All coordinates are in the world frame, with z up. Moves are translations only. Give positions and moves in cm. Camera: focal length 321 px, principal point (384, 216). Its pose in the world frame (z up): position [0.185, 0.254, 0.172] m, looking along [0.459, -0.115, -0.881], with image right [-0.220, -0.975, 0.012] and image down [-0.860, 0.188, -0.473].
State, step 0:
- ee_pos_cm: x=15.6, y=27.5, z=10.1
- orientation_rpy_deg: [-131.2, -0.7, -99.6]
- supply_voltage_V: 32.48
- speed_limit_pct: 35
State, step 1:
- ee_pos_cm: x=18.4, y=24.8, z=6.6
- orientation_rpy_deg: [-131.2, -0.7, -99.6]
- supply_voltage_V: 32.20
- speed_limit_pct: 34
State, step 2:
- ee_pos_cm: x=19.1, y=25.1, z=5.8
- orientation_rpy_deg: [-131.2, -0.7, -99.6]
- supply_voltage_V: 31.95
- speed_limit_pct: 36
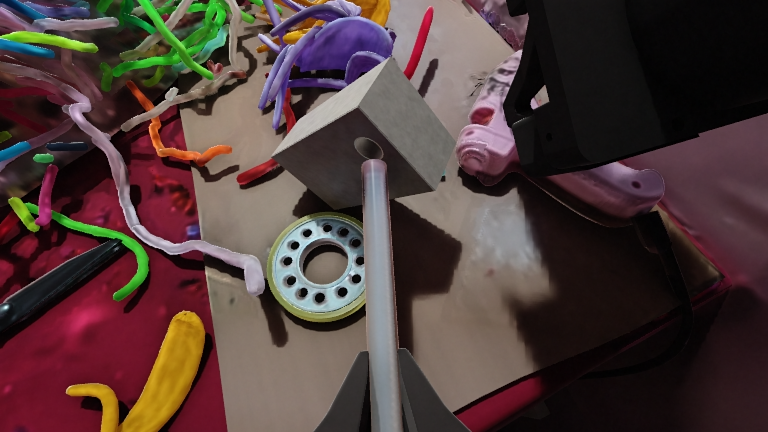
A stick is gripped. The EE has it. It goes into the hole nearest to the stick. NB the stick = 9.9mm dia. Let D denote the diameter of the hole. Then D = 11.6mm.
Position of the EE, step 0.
x=15.6, y=27.5, z=10.1
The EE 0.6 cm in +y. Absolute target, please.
x=19.1, y=25.7, z=5.8
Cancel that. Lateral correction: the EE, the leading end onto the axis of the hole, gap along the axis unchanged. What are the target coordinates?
x=19.4, y=25.5, z=6.0
